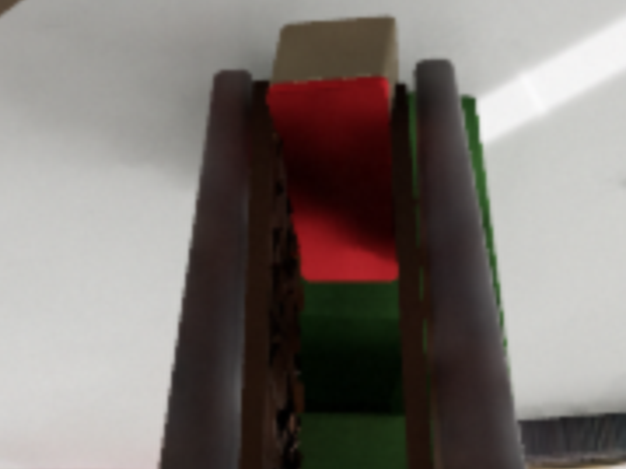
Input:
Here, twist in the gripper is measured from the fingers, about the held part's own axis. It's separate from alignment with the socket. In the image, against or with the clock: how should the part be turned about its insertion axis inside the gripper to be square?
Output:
against the clock
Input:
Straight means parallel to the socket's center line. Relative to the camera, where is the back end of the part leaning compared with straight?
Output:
Toward the camera
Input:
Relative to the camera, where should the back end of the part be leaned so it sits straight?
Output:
Away from the camera
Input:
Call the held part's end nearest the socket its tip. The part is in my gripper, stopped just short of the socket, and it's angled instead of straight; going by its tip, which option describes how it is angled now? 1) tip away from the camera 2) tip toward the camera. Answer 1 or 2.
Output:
1
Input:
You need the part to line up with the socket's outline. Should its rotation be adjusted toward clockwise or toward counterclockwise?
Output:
It should be adjusted toward counterclockwise.
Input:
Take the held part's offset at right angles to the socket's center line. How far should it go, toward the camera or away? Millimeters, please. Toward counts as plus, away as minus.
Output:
+8.5 mm
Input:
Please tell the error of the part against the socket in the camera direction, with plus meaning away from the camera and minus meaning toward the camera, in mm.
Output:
+8.5 mm
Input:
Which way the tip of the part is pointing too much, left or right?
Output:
It points too much to the right.
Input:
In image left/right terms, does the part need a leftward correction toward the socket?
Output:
No
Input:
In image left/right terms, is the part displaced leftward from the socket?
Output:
Yes
